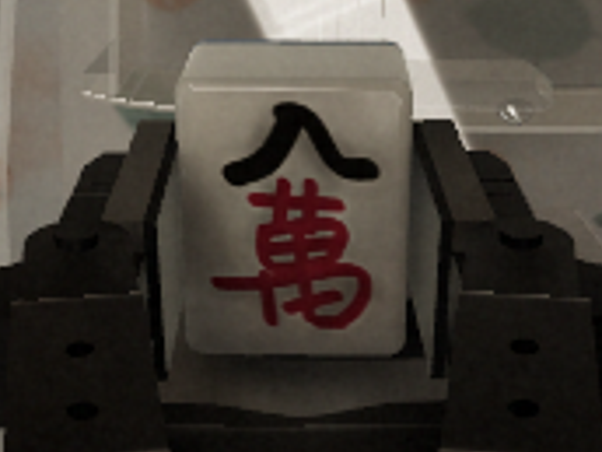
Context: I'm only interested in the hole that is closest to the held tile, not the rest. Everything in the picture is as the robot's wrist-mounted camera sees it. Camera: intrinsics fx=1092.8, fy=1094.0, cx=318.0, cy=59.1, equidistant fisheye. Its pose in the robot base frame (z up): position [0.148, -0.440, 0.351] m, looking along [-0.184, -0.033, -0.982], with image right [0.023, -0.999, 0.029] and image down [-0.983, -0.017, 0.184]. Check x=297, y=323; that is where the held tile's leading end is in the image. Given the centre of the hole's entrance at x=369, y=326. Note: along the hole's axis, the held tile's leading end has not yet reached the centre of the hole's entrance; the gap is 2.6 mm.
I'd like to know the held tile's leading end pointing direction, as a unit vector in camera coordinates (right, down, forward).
[0.00, 0.96, 0.28]
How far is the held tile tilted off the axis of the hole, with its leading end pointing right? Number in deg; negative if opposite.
1
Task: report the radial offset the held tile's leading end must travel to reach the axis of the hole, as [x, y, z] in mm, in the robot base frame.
[0.0, -11.7, -4.7]
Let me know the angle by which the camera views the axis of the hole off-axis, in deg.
66
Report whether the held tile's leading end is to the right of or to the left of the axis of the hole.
left
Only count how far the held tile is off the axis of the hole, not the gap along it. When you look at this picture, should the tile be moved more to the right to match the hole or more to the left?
right
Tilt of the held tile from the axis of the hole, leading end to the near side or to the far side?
far side
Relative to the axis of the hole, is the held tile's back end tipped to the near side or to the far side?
near side
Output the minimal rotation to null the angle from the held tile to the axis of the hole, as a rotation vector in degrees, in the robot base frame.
[0, 5, -1]
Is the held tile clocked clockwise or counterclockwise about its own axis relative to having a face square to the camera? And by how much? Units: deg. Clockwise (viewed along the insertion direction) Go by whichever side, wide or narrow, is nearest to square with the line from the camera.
2 degrees clockwise
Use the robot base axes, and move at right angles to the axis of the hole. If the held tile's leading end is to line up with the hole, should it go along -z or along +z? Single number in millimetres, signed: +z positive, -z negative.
-4.7
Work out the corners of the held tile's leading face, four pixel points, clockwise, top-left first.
x=203, y=289, x=395, y=291, x=403, y=359, x=187, y=357
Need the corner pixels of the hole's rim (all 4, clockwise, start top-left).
x=262, y=295, x=465, y=296, x=489, y=358, x=258, y=358
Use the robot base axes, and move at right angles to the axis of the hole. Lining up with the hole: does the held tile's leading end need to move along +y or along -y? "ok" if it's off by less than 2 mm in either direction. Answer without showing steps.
-y
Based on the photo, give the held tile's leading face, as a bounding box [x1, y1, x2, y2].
[187, 289, 403, 359]
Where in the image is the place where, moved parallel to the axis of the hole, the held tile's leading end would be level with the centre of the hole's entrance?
x=297, y=338
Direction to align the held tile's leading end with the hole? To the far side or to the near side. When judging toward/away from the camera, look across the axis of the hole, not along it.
far side
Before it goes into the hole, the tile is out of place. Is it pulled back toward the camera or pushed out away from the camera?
Pulled back
